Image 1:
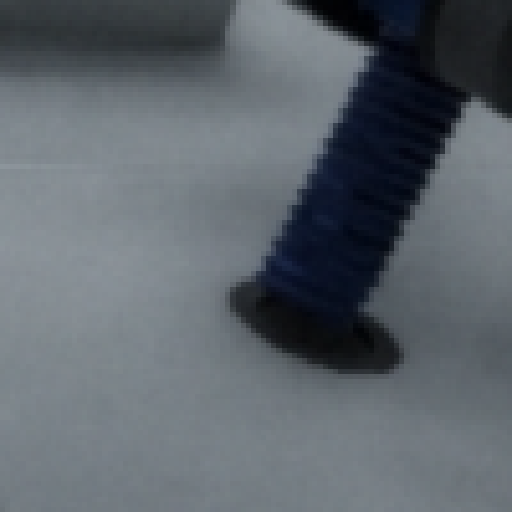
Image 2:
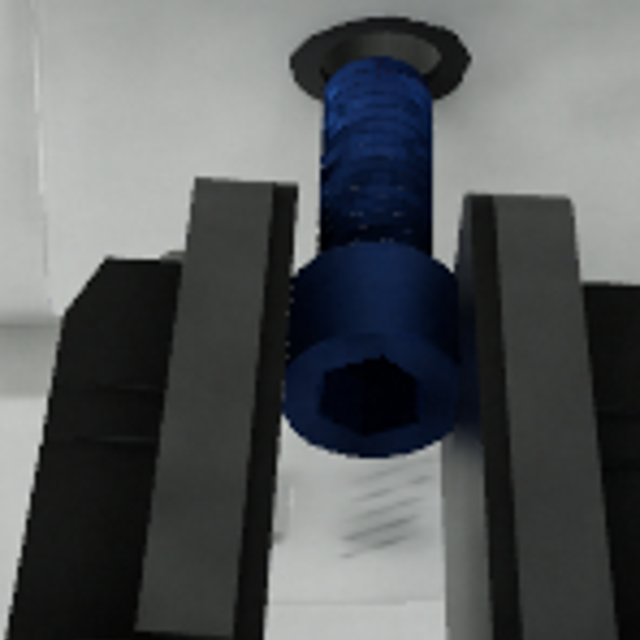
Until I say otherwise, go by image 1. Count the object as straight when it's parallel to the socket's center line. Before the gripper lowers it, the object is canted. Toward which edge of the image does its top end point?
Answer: Right

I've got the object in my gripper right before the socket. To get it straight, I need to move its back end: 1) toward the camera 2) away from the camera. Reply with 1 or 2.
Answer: 1

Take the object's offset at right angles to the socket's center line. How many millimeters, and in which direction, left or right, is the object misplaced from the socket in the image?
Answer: 1.2 mm, left

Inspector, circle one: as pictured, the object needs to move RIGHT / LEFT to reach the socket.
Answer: Right

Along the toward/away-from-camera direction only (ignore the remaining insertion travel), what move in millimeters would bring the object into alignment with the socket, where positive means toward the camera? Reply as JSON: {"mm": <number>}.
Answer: {"mm": -1.4}

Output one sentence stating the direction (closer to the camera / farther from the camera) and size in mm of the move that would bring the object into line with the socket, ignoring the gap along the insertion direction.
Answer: Move it 1.4 mm farther from the camera.

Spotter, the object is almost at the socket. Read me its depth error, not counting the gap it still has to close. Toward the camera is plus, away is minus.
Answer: +1.4 mm
